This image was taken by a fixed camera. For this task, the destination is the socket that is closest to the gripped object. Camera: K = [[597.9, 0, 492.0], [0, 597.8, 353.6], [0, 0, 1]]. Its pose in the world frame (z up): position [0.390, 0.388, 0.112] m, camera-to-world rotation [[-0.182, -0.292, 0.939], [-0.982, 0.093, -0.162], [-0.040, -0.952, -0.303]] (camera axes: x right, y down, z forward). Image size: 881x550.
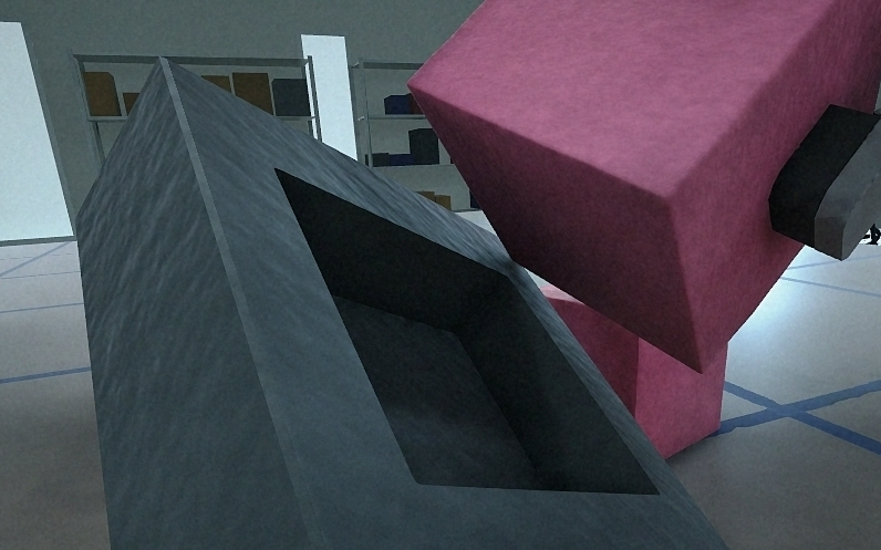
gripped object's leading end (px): (563, 241)
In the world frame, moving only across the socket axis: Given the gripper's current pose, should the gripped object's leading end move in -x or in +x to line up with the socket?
-x
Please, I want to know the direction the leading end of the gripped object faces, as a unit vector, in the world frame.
[-0.21, 0.72, -0.66]
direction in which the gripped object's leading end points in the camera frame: [-0.64, 0.76, -0.11]
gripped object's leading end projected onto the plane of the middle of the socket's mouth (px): (502, 307)
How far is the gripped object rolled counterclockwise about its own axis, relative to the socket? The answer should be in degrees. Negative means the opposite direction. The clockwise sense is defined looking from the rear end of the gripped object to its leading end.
+3
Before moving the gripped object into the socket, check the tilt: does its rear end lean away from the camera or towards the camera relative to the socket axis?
away
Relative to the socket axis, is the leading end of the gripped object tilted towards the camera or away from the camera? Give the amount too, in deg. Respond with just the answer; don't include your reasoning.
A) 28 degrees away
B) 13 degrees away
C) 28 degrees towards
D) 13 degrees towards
C
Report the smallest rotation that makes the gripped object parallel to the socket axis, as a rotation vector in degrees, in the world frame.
[-6, -20, -19]
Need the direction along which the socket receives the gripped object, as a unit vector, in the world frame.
[0.27, 0.63, -0.72]
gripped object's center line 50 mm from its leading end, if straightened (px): (770, 18)
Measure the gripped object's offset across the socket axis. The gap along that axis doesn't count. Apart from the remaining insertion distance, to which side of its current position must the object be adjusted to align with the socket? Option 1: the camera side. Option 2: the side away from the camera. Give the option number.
1
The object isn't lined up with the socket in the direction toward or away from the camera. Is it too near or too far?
Too far
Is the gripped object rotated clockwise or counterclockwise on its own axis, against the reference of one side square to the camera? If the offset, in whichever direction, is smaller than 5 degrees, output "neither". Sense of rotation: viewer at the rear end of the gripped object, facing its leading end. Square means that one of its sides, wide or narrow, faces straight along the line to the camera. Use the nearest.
clockwise
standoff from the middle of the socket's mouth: 19 mm
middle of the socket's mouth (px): (480, 341)
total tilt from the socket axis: 28 degrees
